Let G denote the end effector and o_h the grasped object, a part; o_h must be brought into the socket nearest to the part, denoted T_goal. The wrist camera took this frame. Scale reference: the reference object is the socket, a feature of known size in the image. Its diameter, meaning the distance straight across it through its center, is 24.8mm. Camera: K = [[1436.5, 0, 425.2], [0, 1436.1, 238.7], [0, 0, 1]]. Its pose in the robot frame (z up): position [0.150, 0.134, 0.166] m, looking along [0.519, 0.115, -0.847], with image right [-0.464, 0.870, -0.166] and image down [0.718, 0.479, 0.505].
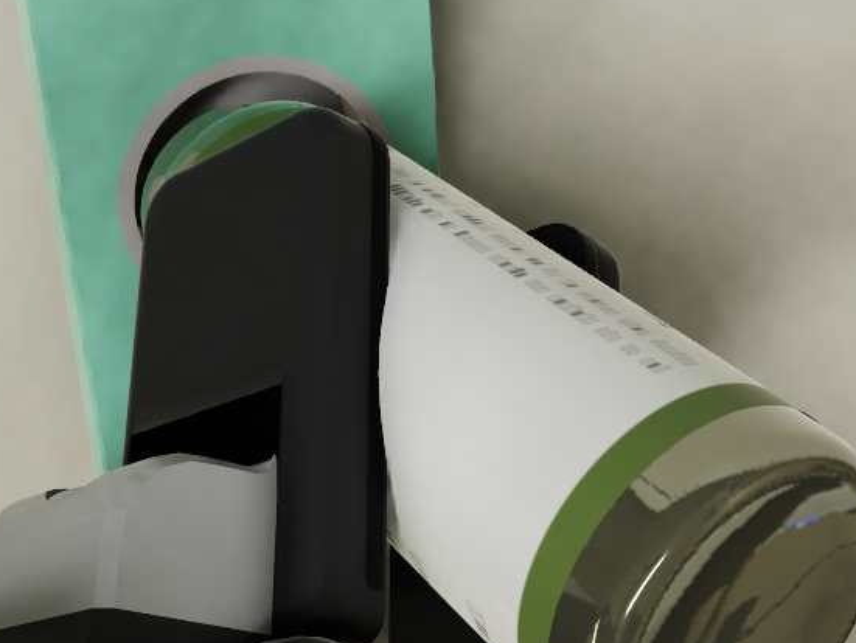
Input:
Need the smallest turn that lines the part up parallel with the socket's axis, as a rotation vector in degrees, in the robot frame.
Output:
[15, 3, 5]
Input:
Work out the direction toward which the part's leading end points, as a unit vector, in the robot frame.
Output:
[0.36, -0.58, -0.73]
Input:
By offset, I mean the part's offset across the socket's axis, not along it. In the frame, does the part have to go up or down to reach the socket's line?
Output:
It has to go down in the frame.
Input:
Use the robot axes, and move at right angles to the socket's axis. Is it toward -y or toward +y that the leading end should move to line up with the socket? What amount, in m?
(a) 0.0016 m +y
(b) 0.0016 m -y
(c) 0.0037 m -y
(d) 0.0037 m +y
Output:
d
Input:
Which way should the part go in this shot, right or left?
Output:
It should go right.
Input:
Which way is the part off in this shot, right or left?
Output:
It's off to the left.
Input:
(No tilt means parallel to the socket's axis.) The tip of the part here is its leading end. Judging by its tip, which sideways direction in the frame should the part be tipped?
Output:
Right
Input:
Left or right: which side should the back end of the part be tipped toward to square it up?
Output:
Left
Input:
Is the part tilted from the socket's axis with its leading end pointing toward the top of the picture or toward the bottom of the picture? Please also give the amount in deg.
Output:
up, 5°
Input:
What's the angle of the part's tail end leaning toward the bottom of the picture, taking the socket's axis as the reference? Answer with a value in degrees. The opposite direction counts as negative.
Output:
5
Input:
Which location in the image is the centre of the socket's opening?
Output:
[262, 194]
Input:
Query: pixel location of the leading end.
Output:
[231, 196]
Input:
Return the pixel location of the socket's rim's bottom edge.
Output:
[267, 309]
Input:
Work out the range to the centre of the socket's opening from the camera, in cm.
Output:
14.1 cm
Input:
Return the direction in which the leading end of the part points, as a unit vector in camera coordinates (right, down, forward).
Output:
[-0.55, -0.39, 0.74]
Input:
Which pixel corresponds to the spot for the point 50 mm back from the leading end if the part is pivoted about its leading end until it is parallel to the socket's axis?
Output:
[391, 454]
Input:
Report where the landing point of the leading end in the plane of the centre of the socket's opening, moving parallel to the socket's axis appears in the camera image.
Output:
[223, 183]
